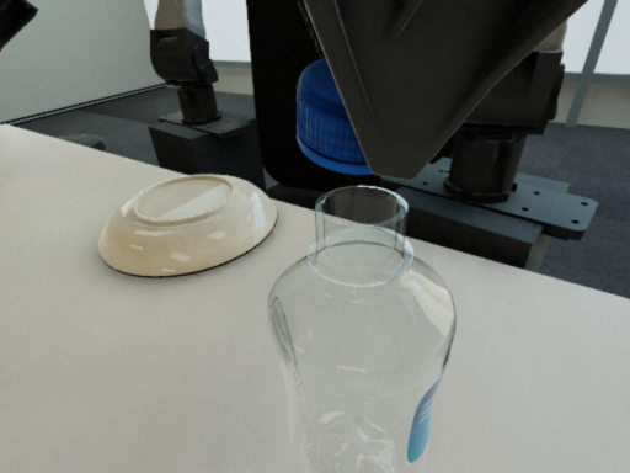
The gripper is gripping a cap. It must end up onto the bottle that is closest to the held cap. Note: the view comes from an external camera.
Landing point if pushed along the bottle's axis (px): (354, 195)
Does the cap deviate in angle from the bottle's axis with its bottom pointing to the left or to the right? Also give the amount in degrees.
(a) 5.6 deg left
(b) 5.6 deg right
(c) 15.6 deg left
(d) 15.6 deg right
a
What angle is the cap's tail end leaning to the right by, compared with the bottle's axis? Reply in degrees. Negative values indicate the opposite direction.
5.6
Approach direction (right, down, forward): [0.05, 0.84, 0.55]
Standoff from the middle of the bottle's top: 18 mm
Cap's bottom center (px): (355, 137)
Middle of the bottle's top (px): (360, 204)
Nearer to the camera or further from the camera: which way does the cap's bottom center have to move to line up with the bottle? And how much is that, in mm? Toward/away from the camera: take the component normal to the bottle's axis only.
Nearer, 5 mm
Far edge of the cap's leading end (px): (357, 106)
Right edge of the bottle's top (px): (408, 204)
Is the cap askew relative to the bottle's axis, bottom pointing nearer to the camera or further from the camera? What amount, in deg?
Further, 16.0 deg
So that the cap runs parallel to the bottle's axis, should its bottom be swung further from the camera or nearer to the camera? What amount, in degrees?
Nearer, 16.0 deg
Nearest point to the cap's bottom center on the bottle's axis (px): (361, 143)
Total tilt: 16.9 deg
